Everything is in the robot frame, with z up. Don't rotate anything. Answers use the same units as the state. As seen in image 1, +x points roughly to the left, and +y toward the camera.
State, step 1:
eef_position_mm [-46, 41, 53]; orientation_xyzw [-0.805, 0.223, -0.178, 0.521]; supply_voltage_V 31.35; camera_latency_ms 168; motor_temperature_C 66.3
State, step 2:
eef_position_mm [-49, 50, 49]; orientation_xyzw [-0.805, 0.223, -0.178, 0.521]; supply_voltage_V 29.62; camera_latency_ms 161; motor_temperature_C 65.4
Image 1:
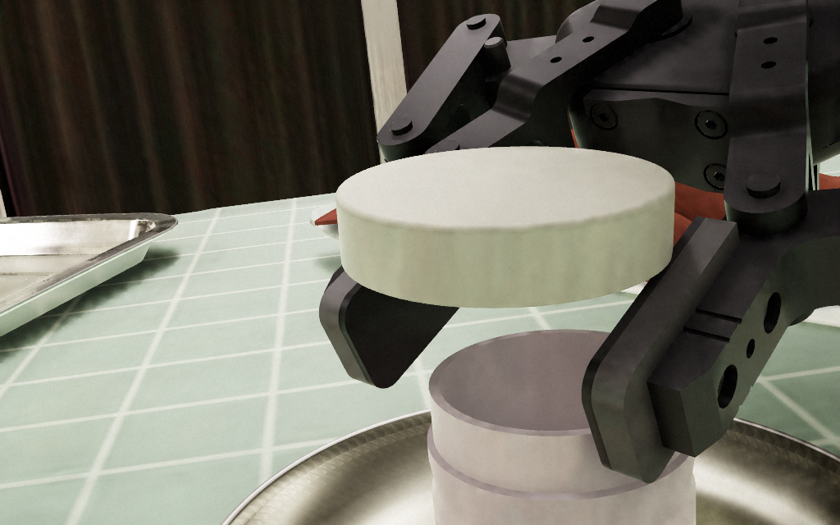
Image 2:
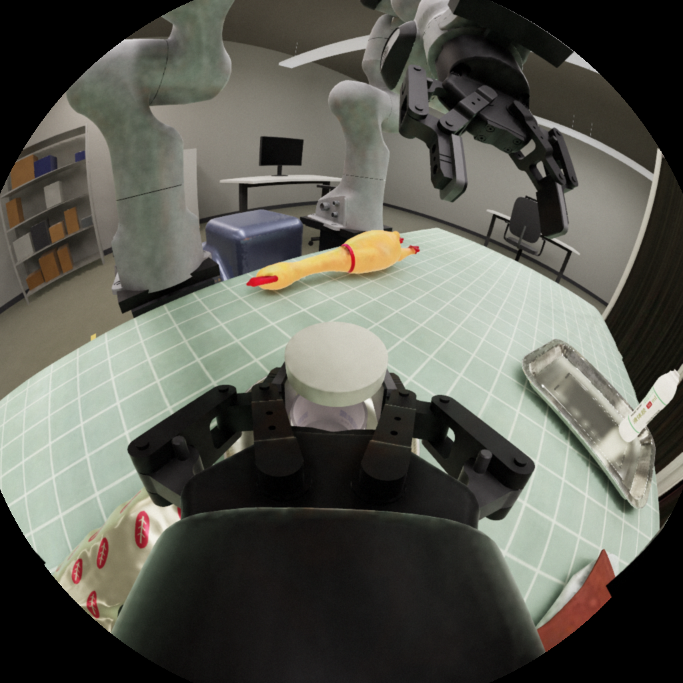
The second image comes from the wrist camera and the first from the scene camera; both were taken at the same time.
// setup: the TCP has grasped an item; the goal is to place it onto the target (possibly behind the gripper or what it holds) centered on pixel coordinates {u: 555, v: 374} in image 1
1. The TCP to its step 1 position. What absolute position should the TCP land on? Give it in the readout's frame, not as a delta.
[-46, 41, 53]
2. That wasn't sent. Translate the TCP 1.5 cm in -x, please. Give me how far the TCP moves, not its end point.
[-15, 0, 0]
